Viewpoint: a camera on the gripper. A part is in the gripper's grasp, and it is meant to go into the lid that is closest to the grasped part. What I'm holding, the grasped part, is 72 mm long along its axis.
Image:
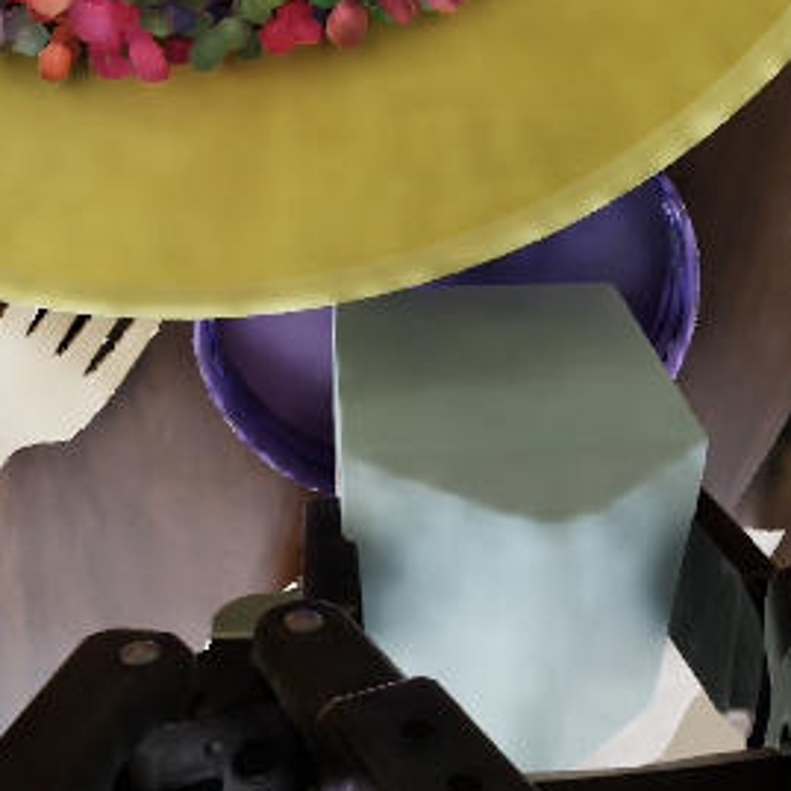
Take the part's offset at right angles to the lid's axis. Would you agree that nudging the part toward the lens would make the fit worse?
No
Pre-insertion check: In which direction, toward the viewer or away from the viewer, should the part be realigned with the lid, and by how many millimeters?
Toward the viewer, 17 mm
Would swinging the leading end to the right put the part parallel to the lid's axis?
yes
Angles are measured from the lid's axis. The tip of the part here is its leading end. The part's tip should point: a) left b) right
b
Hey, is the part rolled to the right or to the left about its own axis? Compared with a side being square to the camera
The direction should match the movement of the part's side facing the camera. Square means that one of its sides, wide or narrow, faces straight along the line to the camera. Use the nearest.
right
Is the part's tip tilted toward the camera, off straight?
No.
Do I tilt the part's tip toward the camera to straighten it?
Yes.
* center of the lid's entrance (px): (451, 324)
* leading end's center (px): (469, 409)
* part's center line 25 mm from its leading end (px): (490, 483)
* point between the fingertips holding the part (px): (499, 535)
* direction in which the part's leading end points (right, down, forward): [-0.04, -0.49, 0.87]
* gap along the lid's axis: 5 mm
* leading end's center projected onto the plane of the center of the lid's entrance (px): (466, 395)
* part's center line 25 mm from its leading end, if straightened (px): (487, 498)
